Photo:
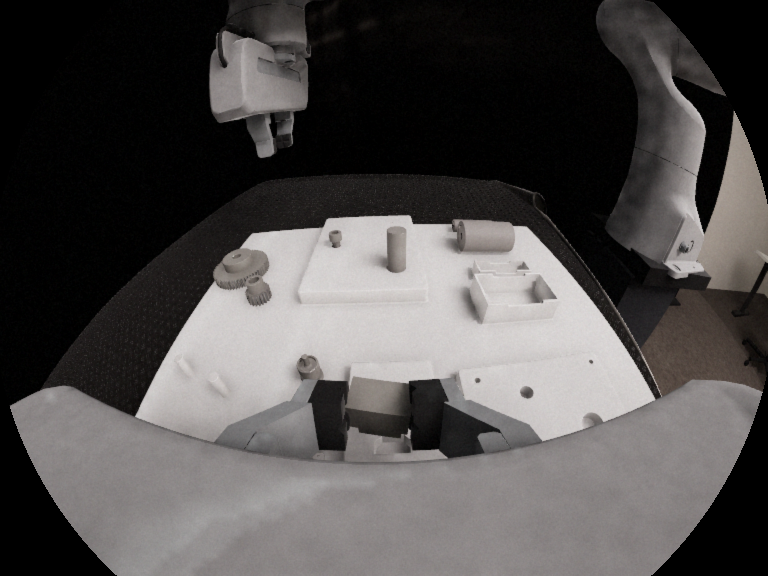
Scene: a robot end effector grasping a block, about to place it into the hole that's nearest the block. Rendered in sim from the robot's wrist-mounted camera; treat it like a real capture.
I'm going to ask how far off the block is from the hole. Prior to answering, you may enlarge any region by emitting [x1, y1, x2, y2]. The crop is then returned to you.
[310, 370, 440, 500]
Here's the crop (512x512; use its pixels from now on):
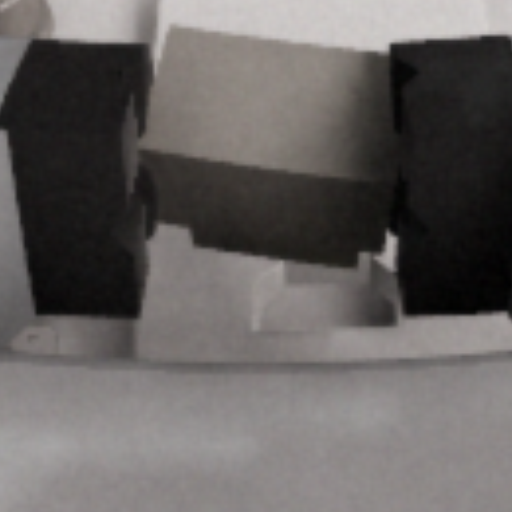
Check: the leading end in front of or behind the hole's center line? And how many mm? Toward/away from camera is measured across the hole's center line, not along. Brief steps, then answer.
Leading end at (281, 223), hole at (328, 292)
Gap along the axis ≈ 31.1 mm
Pushed straight in, it lands at (289, 315)
Its miss has a component of 21.6 px toward the viewer
Scale that way ≈ 7.12 px/mm
Offset = 21.6 / 7.12 = 3.0 mm
=> 3.0 mm in front
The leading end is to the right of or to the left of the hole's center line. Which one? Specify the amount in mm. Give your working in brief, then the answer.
Leading end at (281, 223), hole at (328, 292)
Gap along the axis ≈ 31.1 mm
Pushed straight in, it lands at (289, 315)
Its miss has a component of 39.4 px to the left
Scale that way ≈ 7.97 px/mm
Offset = 39.4 / 7.97 = 4.9 mm
=> 4.9 mm left
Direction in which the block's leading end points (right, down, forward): [0.01, 0.79, 0.61]
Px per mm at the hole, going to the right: 7.9
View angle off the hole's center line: 19 degrees
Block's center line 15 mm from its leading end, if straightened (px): (275, 159)
